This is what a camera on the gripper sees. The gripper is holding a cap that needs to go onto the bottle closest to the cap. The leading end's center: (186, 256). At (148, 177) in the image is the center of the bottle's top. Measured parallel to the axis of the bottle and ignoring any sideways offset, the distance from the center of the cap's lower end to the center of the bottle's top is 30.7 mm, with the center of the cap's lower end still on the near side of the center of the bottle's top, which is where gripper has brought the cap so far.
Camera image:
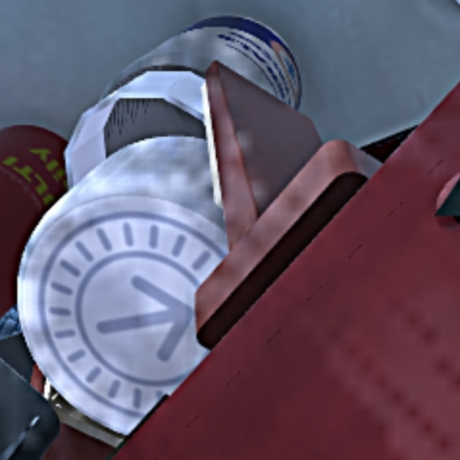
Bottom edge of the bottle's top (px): (150, 258)
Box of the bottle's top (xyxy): [65, 91, 234, 258]
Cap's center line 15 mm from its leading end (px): (161, 294)
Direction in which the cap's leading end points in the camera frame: [0.24, -0.25, 0.94]
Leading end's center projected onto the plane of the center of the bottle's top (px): (224, 195)
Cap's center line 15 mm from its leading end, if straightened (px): (161, 296)
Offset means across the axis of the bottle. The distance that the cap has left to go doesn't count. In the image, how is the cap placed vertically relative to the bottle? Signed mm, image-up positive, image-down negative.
-2.6 mm
